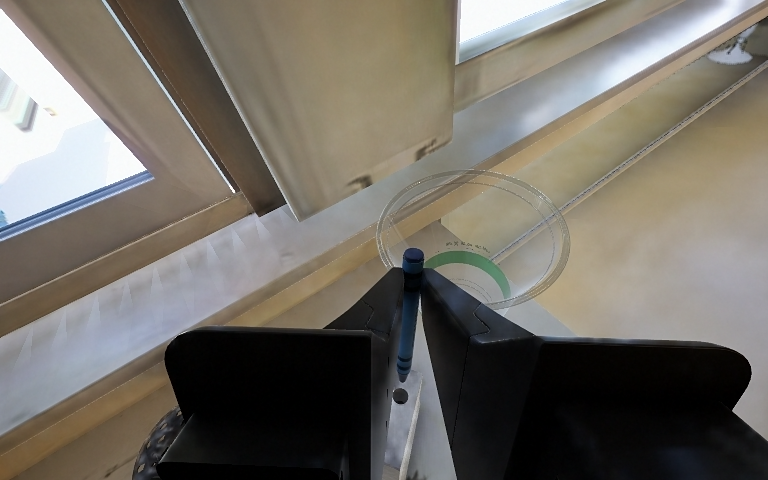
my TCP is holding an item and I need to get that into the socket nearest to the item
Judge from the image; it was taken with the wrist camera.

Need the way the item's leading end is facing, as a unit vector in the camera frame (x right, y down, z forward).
[-0.01, 0.82, 0.57]

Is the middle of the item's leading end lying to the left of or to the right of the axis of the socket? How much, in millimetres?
0.3 mm right

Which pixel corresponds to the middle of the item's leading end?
(402, 379)

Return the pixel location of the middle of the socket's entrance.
(400, 396)

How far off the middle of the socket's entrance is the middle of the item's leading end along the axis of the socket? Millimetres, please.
11.6 mm

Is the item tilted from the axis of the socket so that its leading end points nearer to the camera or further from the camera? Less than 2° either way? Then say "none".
none

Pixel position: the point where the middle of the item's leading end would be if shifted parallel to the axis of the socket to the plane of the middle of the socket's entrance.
(401, 391)

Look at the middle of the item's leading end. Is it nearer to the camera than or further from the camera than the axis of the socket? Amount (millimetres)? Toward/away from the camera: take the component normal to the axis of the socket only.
2.5 mm further

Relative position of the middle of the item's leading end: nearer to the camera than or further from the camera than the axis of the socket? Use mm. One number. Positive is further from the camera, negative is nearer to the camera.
2.5

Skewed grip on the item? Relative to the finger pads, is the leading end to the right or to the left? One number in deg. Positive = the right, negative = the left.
0.0
